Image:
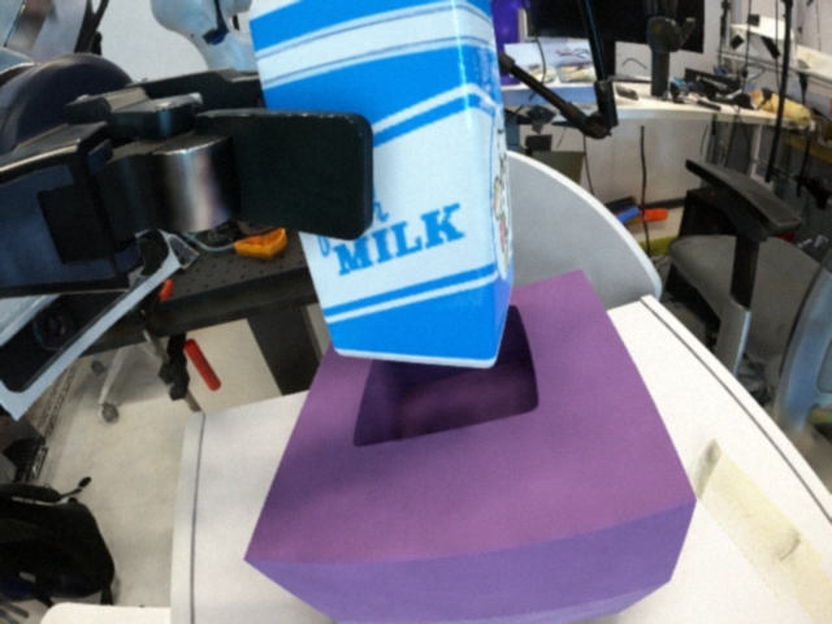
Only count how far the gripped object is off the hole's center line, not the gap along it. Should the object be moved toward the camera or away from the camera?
toward the camera
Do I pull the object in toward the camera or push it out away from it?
Pull it in toward the camera, 7.5 mm.
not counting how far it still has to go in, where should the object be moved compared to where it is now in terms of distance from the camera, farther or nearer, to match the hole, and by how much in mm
nearer, 7.5 mm
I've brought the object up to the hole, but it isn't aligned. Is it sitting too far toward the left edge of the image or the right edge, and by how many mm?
The right edge, 2.5 mm
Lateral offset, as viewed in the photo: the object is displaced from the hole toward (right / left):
Right
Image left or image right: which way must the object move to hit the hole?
Image left
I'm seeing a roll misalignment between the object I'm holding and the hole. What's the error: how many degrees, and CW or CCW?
13° CW
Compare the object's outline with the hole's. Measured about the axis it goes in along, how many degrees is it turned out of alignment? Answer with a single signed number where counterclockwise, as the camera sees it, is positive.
-13 degrees
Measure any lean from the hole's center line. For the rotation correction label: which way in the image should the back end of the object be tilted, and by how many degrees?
Left, 12°
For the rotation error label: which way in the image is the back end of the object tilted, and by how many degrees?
Right, 12°
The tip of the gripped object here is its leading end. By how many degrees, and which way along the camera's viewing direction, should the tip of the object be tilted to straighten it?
6° toward the camera
